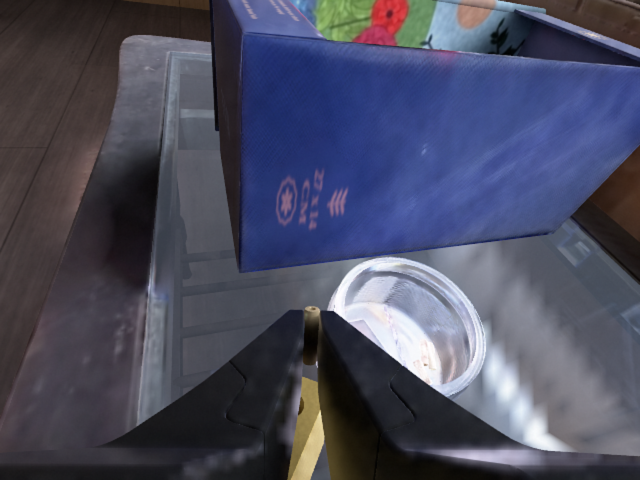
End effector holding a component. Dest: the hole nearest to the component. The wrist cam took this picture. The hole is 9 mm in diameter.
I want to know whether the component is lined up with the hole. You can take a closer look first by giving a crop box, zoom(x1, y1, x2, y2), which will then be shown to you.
zoom(250, 270, 430, 450)
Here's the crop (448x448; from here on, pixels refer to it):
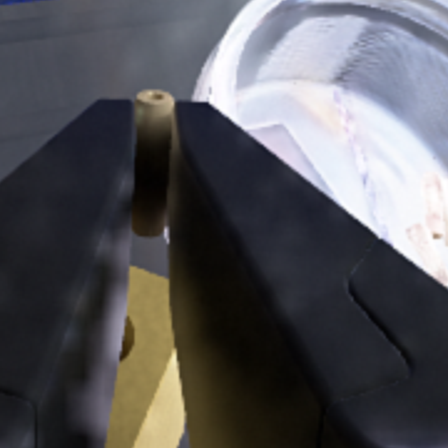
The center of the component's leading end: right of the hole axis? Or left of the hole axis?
Right
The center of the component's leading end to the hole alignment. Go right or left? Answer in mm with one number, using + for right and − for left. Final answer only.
-5.1
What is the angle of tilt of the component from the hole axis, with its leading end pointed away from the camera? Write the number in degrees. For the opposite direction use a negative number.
-16
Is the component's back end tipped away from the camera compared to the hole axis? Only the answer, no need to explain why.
Yes
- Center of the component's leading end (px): (148, 228)
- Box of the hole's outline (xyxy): [58, 302, 134, 370]
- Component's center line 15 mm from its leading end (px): (154, 101)
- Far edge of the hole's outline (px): (99, 302)
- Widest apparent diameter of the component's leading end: 38 px
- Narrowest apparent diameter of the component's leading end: 20 px
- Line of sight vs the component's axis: 59°
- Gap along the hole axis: 17.2 mm
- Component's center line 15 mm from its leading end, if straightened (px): (156, 121)
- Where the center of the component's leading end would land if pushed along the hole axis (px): (139, 333)
